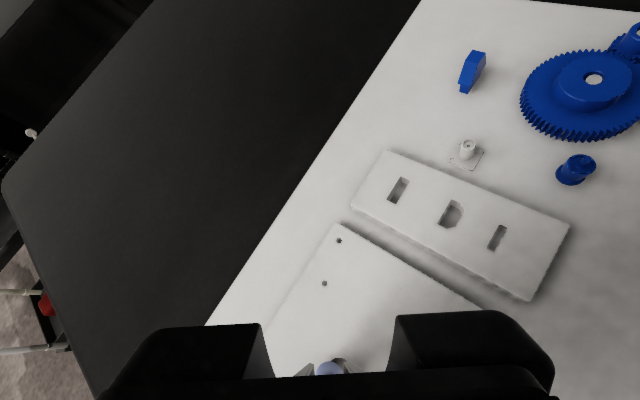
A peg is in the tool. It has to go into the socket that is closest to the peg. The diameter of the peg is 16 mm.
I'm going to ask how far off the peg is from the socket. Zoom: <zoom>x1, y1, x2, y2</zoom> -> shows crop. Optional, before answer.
<zoom>270, 300, 370, 400</zoom>
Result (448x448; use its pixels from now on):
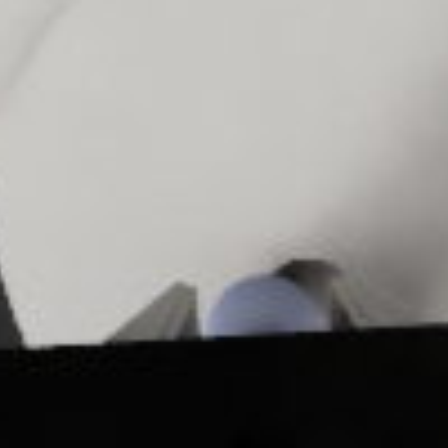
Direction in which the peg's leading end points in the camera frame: [0.01, 0.35, 0.94]
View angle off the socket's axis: 19°
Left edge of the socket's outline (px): (250, 327)
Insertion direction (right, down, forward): [0.33, 0.33, 0.88]
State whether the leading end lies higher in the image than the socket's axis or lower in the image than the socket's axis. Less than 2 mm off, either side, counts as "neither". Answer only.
neither
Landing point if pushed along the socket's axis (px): (274, 336)
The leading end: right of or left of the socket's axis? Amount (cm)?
Left, 0.5 cm
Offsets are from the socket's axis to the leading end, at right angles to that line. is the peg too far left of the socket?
yes
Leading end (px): (264, 343)
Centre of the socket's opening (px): (312, 332)
